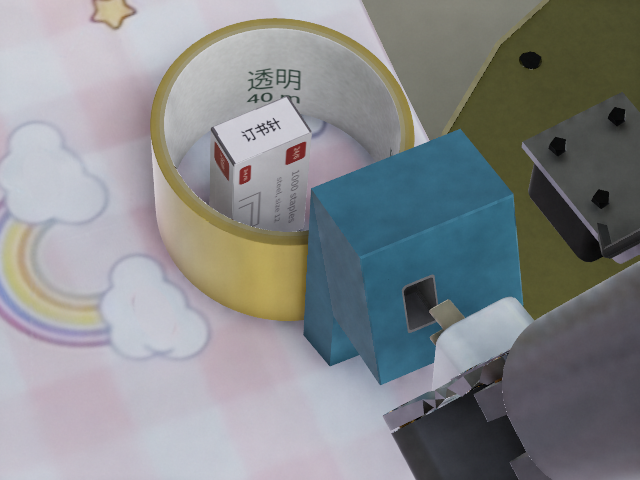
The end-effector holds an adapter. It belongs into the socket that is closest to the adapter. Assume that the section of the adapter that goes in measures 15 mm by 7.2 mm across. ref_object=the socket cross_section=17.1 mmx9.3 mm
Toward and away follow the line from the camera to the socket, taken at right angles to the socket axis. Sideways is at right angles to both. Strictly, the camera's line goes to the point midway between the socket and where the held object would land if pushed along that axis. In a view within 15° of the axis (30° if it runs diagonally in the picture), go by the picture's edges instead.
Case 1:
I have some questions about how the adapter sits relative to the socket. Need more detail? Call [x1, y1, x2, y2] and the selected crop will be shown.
[340, 220, 510, 390]
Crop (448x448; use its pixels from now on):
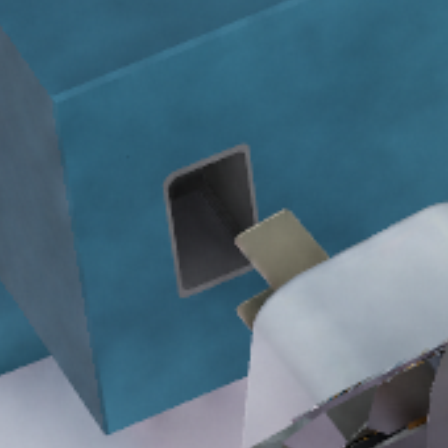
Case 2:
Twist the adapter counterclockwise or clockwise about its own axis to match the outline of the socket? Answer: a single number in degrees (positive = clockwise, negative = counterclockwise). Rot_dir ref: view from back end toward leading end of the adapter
1
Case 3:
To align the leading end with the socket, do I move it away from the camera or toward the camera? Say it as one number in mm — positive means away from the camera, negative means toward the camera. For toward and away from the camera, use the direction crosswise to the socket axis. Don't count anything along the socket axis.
5.3
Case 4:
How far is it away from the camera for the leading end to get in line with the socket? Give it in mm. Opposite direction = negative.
5.3
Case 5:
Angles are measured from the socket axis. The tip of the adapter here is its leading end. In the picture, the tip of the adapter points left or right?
left
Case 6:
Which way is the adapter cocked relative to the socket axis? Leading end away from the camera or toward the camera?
Toward
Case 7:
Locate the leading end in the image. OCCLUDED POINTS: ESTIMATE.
(259, 257)
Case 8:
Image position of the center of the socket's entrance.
(213, 221)
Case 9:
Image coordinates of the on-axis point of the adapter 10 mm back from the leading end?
(312, 324)
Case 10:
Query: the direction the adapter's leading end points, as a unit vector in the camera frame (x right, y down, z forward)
[-0.53, -0.69, 0.50]
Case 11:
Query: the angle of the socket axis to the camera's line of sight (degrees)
49
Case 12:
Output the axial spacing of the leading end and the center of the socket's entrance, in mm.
12.4
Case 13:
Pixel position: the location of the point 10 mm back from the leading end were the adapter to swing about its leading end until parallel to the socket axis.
(302, 316)
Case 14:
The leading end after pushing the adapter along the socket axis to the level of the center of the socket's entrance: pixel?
(207, 185)
